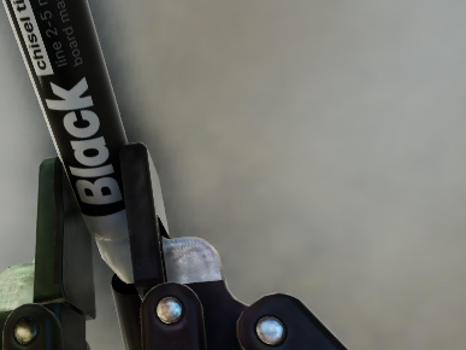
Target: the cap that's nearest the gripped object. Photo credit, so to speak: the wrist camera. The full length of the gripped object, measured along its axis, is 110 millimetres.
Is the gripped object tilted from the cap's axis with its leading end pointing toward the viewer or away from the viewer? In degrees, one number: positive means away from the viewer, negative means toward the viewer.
3
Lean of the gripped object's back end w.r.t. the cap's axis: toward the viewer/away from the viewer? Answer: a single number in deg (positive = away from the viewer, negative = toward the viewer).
-3
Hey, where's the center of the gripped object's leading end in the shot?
(133, 273)
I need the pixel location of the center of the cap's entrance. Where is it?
(135, 277)
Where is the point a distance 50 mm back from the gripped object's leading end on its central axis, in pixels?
(85, 123)
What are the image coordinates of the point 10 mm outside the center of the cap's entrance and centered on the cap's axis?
(128, 250)
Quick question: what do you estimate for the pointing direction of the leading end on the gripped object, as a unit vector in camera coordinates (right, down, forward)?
[0.26, 0.85, 0.45]
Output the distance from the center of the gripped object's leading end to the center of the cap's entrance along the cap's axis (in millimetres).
1.8 mm
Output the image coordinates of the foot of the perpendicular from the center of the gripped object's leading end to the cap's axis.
(134, 272)
